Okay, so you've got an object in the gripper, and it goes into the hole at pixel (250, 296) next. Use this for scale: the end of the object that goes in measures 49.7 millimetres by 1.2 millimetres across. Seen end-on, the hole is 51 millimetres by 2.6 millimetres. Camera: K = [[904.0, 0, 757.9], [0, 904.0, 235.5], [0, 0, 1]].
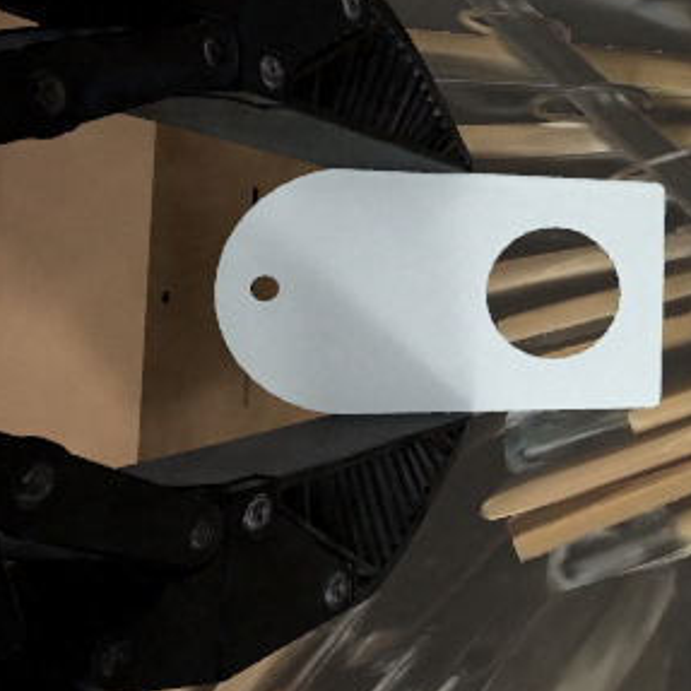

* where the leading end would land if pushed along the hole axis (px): [169, 287]

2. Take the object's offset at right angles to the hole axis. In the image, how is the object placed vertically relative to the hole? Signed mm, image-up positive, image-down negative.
+1.9 mm

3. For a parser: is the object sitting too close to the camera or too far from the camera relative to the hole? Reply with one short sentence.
It is too close to the camera.

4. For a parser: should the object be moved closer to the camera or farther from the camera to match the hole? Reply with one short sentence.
It should be moved farther from the camera.
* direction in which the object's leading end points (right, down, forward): [-0.96, -0.03, -0.29]
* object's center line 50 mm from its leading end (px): [483, 291]
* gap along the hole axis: 8.7 mm

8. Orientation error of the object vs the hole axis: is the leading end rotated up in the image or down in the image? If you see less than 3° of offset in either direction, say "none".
none
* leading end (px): [215, 287]
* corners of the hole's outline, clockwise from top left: [253, 186], [258, 187], [248, 407], [242, 409]

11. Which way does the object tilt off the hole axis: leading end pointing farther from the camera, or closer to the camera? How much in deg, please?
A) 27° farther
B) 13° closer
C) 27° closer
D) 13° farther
B

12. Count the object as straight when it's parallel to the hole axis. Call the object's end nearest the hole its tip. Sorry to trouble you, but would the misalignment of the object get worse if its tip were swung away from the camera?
No
